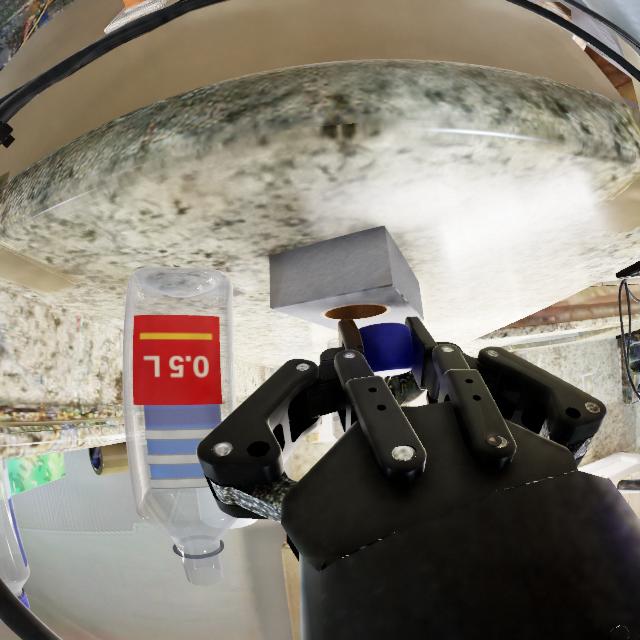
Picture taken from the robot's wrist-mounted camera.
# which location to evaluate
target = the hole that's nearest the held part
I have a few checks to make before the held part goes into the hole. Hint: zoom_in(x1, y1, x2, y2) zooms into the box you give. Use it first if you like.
zoom_in(280, 220, 480, 420)
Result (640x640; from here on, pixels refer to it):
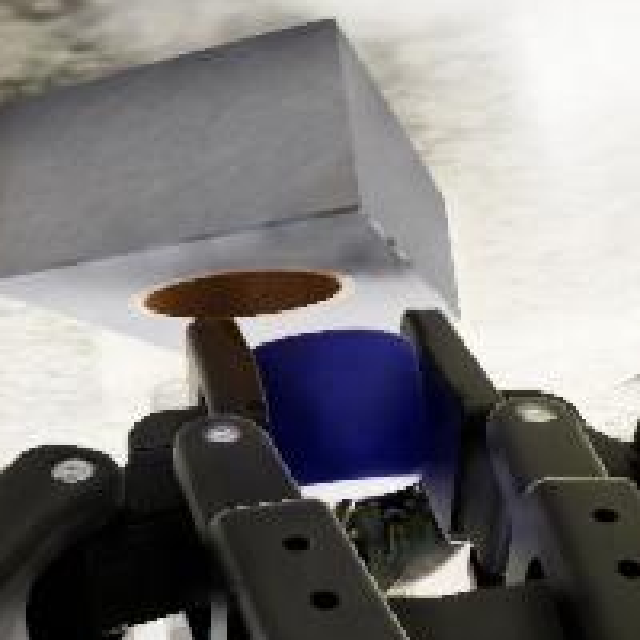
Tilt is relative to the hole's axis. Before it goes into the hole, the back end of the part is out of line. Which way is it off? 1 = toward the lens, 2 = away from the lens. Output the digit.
1
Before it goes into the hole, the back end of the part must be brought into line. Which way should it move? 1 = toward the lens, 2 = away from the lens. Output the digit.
2
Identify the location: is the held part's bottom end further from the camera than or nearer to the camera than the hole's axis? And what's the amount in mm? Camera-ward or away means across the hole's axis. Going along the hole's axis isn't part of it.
Unclear from this view: somewhere between 3 mm nearer and 7 mm further. I'd look again from closer, or from another side.
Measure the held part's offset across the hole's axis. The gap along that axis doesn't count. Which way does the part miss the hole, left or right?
right
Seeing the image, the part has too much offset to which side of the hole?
The right
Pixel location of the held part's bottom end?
(321, 351)
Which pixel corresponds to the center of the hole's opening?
(243, 297)
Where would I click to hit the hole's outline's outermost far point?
(248, 317)
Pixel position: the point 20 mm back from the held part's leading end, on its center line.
(334, 474)
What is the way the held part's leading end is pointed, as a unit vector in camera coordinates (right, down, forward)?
[-0.06, -0.96, 0.29]
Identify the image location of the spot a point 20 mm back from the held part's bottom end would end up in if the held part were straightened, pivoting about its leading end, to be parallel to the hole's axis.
(332, 475)
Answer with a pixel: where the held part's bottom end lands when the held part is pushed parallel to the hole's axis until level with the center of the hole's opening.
(315, 288)
